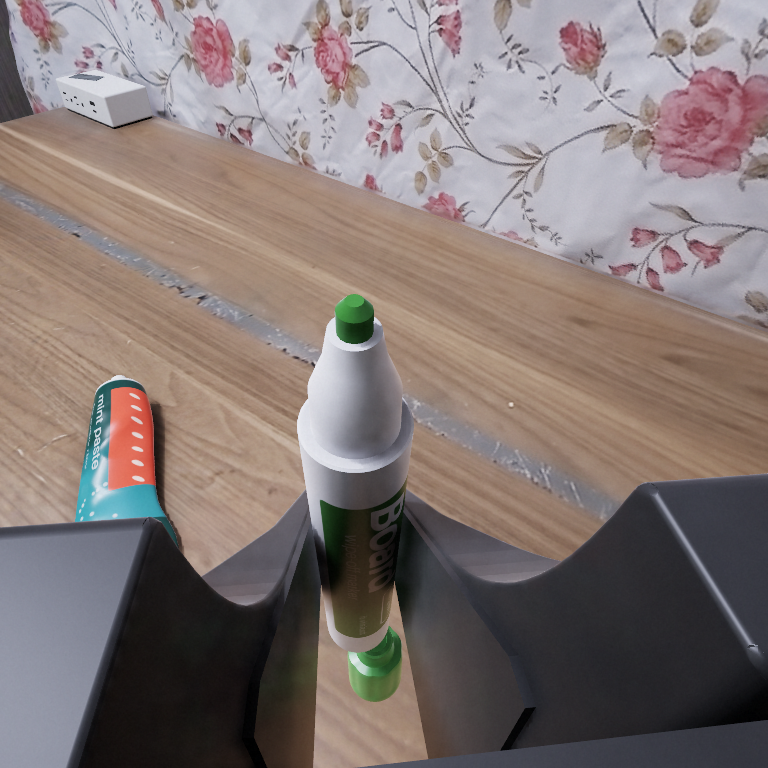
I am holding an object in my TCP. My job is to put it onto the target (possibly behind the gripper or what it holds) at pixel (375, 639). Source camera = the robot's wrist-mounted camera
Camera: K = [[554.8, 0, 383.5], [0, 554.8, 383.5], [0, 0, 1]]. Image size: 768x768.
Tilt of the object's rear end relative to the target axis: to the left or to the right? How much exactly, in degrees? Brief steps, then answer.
Bottom at (358, 620)
50 mm back along its center line: (357, 543)
If it were straight, that would be at (353, 520)
The difference has a component of 3.6 px to the right
At about 4.67 px/mm, that's 3.6 / 4.67 = 0.8 mm
Its rear end leans asin(0.8 / 50) = 1° that way, so its bottom points to the left
So: 1° right

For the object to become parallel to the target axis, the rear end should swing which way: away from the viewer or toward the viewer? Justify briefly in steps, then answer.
Bottom at (358, 620)
50 mm back along its center line: (357, 543)
If it were straight, that would be at (353, 520)
The difference has a component of 22.1 px toward the viewer
At about 4.1 px/mm, that's 22.1 / 4.1 = 5.4 mm
Its rear end leans asin(5.4 / 50) = 6° that way, so its bottom points away from the viewer
So: away

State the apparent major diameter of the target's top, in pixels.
37

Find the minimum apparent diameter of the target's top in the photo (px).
35

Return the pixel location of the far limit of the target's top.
(374, 621)

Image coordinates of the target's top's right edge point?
(393, 638)

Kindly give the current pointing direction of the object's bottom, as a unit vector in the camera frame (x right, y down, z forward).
[-0.03, 0.65, 0.76]

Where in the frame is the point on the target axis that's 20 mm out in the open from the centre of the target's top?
(375, 609)

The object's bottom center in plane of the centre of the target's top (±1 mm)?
no

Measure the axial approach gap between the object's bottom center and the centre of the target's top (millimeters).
13.7

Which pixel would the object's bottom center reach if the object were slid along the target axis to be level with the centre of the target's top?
(359, 640)
